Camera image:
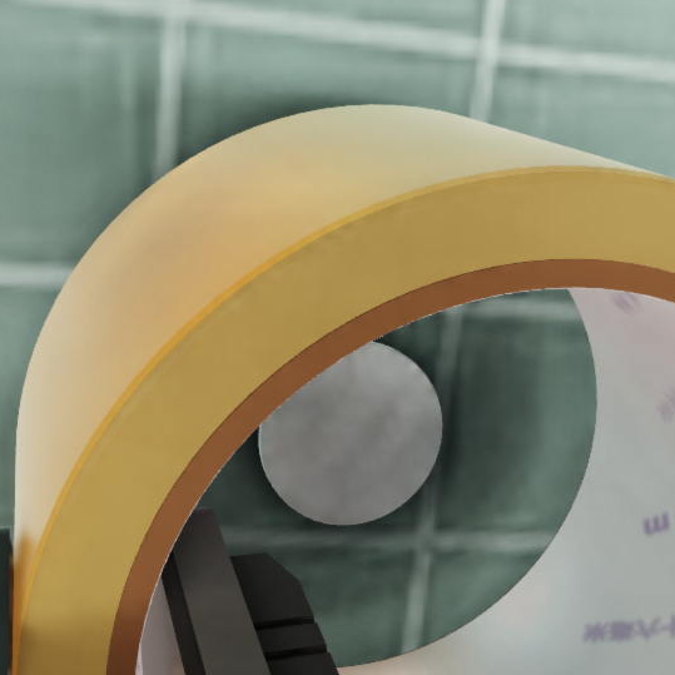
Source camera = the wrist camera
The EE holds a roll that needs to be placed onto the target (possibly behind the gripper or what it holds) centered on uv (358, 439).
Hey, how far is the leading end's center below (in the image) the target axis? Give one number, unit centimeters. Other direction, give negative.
-0.22
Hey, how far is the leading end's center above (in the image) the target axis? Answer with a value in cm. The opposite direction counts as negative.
0.22
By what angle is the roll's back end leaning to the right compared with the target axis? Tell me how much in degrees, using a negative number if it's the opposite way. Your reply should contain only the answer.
-1
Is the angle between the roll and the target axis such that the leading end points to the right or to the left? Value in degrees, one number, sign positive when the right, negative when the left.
1
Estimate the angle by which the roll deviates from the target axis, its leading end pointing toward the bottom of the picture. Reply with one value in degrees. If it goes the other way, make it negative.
-5
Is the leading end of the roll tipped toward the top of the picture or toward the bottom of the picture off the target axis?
Up
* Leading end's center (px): x=359, y=440
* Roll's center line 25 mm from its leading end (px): x=419, y=520
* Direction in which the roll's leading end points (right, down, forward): [-0.24, -0.28, 0.93]
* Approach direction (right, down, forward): [-0.25, -0.19, 0.95]
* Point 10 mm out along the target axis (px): x=379, y=460
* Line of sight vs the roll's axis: 29°
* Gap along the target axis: 0.71 cm
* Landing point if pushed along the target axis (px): x=345, y=426
